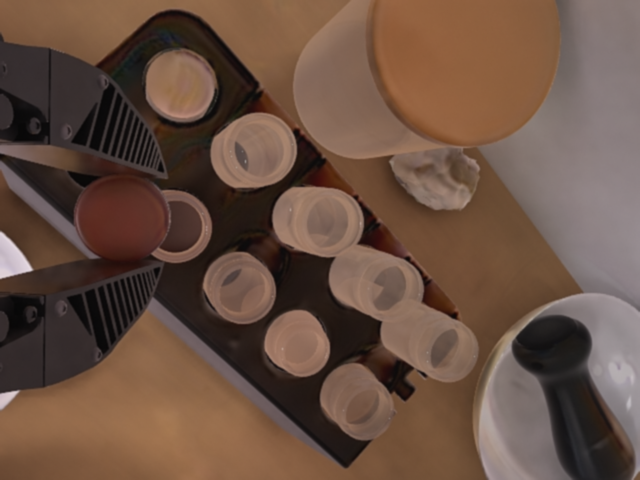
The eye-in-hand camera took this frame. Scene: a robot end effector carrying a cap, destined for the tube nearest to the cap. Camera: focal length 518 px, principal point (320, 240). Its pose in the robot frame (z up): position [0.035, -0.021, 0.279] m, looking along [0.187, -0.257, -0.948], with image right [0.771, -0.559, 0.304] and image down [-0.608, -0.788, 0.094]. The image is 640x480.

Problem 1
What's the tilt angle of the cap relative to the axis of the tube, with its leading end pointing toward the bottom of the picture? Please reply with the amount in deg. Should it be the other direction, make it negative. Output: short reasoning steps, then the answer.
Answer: Leading end at (125, 216)
10 mm back along its center line: (123, 217)
If it were straight, that would be at (124, 218)
The difference has a component of 0.5 px toward the top of the picture
At about 2.95 px/mm, that's 0.5 / 2.95 = 0.2 mm
Its tail end leans asin(0.2 / 10) = 1° that way, so its leading end points toward the bottom of the picture
Answer: 1

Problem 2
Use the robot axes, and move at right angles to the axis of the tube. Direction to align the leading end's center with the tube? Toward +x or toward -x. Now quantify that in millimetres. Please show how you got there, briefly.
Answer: Move to the right ≈ 17.6 mm, along [0.81, -0.59, 0.00]
Move toward the bottom of the picture ≈ 5.2 mm, along [-0.59, -0.81, 0.00]
x: 17.6 × 0.81 + 5.2 × -0.59 = 11.2 mm
Answer: 11.2 mm +x

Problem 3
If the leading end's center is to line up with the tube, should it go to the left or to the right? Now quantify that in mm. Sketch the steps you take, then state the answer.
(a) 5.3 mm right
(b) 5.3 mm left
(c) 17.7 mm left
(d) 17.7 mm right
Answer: Leading end at (125, 216), tube at (176, 228)
Gap along the axis ≈ 6.0 mm
Pushed straight on, it lands at (126, 215)
Its miss has a component of 49.6 px to the left
Scale that way ≈ 2.81 px/mm
Offset = 49.6 / 2.81 = 17.7 mm
Answer: d

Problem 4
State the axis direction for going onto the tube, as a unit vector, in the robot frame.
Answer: [0.00, 0.00, -1.00]

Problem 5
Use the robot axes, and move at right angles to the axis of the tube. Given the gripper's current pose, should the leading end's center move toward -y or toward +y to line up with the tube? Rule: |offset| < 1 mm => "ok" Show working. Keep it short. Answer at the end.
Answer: Move to the right ≈ 17.6 mm, along [0.81, -0.59, 0.00]
Move toward the bottom of the picture ≈ 5.2 mm, along [-0.59, -0.81, 0.00]
y: 17.6 × -0.59 + 5.2 × -0.81 = -14.6 mm
Answer: -y

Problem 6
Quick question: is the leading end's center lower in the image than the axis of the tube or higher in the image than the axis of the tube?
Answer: higher

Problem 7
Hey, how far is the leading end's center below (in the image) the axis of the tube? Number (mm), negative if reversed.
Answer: -5.2

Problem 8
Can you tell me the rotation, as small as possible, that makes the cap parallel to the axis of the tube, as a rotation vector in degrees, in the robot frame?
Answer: [1, 0, 0]

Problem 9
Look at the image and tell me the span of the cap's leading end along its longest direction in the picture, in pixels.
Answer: 93

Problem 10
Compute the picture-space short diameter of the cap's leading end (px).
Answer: 86

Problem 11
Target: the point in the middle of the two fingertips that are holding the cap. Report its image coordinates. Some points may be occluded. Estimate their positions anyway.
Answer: (130, 218)

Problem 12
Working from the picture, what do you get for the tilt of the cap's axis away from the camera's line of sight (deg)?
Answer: 4

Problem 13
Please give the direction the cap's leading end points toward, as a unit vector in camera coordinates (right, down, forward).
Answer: [-0.29, -0.08, 0.95]

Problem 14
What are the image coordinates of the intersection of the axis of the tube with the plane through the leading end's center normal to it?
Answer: (177, 229)
